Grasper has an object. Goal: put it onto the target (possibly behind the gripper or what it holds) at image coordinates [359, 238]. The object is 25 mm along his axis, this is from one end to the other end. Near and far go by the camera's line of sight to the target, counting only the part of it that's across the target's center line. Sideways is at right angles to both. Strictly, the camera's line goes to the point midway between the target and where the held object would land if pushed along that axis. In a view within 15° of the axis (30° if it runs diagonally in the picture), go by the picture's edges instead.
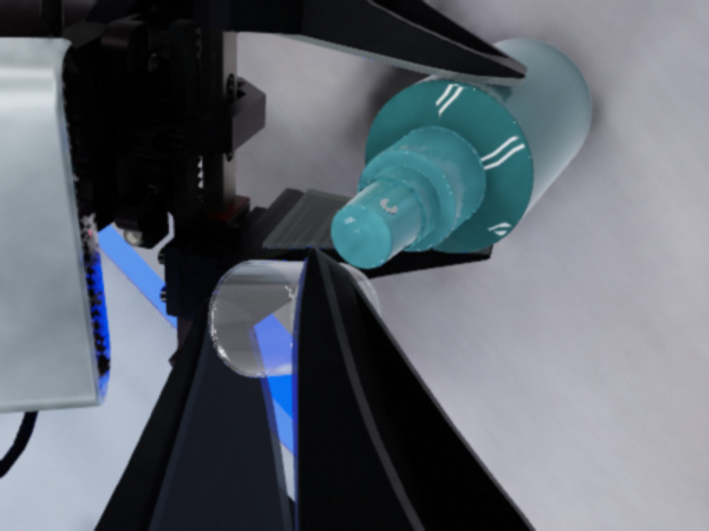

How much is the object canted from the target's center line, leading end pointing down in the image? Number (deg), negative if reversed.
22
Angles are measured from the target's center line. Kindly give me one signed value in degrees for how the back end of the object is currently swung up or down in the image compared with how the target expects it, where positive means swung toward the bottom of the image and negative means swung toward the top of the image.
-22°
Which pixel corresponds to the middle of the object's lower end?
(334, 316)
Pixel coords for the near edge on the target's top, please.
(381, 218)
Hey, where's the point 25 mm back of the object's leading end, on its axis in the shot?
(251, 318)
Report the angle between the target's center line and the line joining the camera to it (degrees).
37°
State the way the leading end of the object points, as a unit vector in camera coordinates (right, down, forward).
[0.52, 0.04, 0.85]
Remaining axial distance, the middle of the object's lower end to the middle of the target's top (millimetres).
18.6 mm
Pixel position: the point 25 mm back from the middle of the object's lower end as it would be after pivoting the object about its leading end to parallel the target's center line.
(261, 385)
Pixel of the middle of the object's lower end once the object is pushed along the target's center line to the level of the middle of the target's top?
(377, 275)
